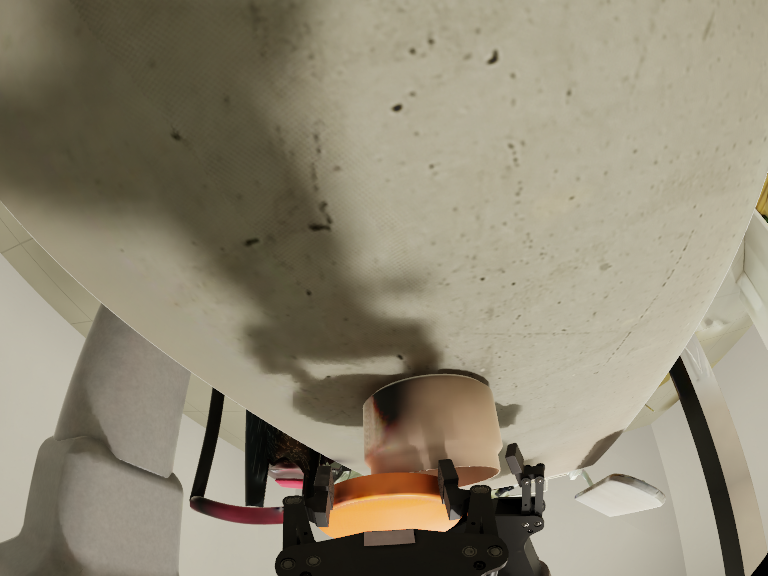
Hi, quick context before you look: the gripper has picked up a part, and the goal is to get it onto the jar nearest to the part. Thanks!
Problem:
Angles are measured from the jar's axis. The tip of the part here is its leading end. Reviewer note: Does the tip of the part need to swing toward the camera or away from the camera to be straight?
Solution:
The tip needs to swing 16° toward the camera.
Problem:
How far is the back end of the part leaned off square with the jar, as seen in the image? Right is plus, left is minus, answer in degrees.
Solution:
2°
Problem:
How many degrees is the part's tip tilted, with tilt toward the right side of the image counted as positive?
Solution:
-2°
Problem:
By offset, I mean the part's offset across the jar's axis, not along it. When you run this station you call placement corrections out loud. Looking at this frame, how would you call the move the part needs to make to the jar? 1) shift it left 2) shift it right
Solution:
2
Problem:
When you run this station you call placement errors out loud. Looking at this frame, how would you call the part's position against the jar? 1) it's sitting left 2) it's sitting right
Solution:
1
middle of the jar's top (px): x=436, y=481
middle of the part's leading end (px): x=388, y=505
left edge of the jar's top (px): x=371, y=486
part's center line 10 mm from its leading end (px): x=389, y=519
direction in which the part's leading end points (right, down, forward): [-0.06, -0.55, 0.83]
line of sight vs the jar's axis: 80 degrees
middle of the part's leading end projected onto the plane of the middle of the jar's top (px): x=387, y=484
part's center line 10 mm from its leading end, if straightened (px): x=389, y=520
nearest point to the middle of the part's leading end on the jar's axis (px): x=438, y=501
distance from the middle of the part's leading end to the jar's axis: 31 mm
